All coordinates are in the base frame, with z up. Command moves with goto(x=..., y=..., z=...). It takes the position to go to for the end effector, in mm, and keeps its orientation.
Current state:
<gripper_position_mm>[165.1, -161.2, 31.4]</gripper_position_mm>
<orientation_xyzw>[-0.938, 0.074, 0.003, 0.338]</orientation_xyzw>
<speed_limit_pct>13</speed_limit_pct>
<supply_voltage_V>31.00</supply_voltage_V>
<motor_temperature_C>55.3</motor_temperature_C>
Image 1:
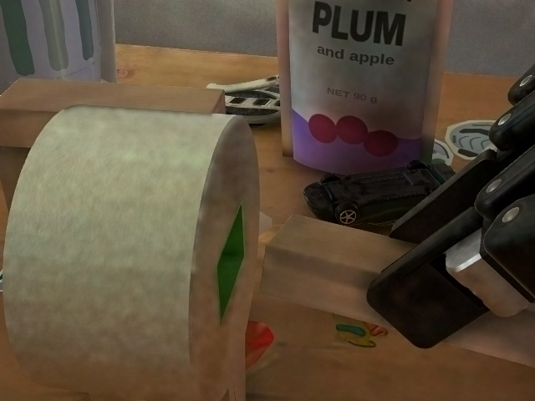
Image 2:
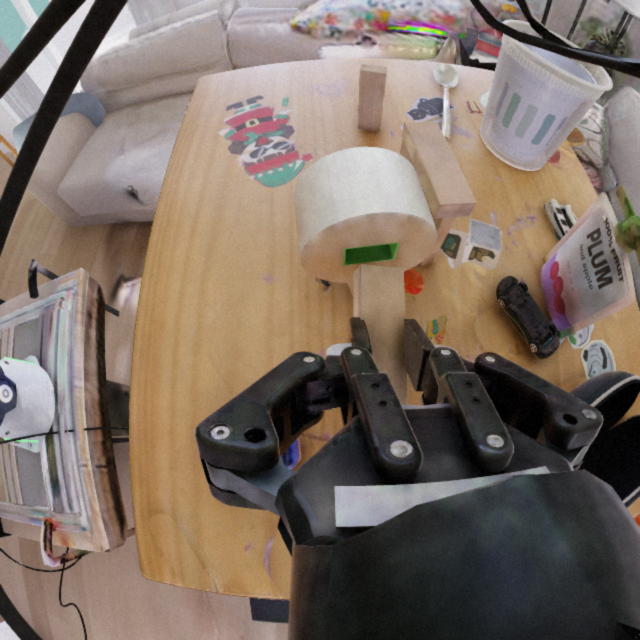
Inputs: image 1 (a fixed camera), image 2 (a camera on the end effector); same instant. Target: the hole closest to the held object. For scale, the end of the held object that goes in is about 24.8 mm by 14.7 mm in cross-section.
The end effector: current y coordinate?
-161.2 mm

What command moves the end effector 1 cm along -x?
goto(x=155.1, y=-161.2, z=31.4)
